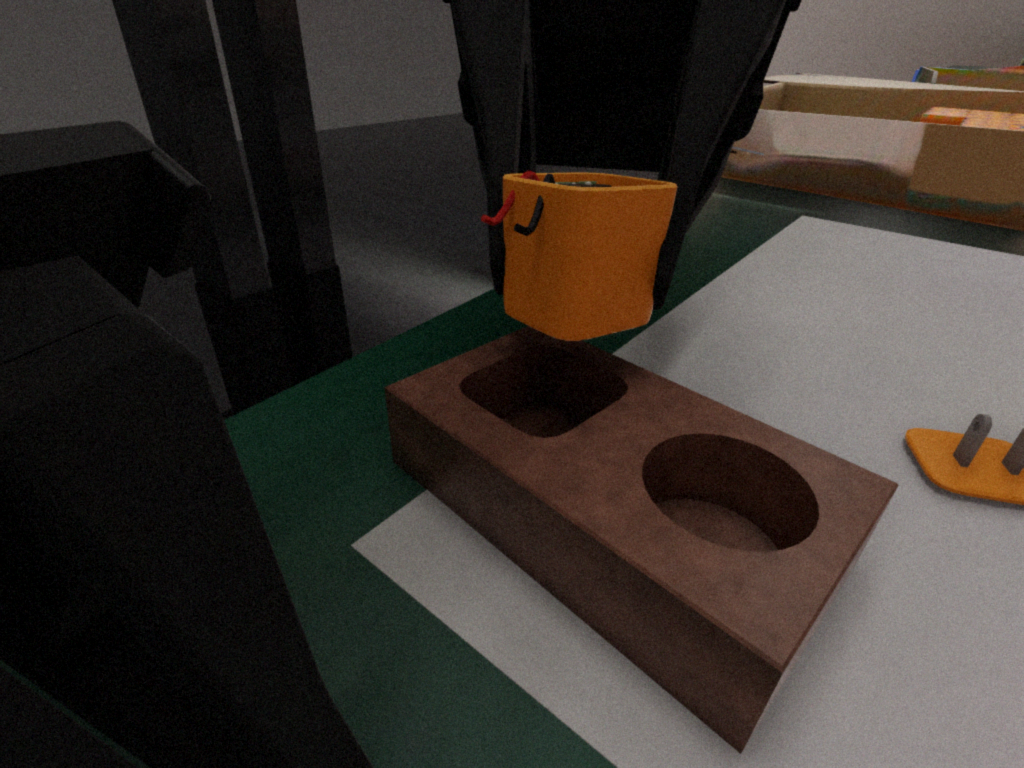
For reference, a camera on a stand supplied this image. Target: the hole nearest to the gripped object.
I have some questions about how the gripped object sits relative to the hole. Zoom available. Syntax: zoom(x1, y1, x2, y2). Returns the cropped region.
zoom(290, 120, 780, 610)
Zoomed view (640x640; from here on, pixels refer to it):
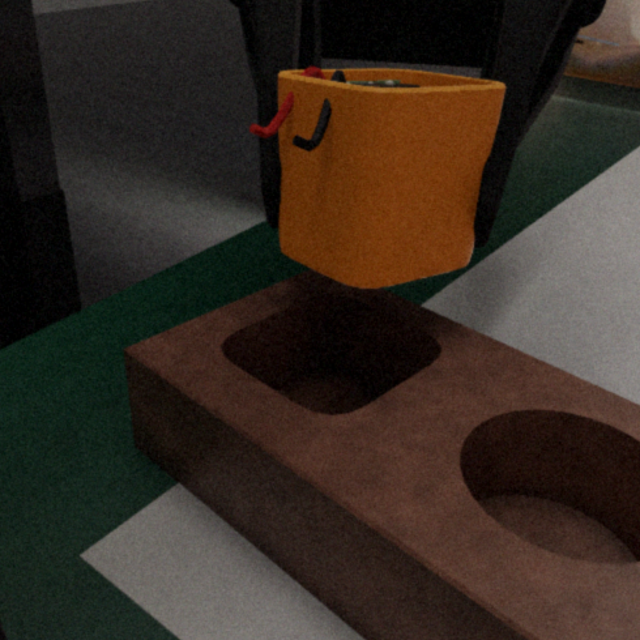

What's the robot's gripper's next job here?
Tilt the gripped object's back end 7 degrees nearer to the camera, pivoting on its leading end. Roll it 9 degrees anticlockwise, as seen from its back end. Move the gripped object 7 mm to the left and 7 mm nearer to the camera. Then guide it straight in.

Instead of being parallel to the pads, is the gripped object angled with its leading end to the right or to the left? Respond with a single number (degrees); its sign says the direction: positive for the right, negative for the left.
0
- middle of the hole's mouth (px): (331, 346)
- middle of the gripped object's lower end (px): (373, 259)
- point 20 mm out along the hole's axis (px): (337, 257)
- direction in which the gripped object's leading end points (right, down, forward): [-0.04, 0.90, 0.43]
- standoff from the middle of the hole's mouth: 17 mm
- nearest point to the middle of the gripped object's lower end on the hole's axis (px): (336, 272)
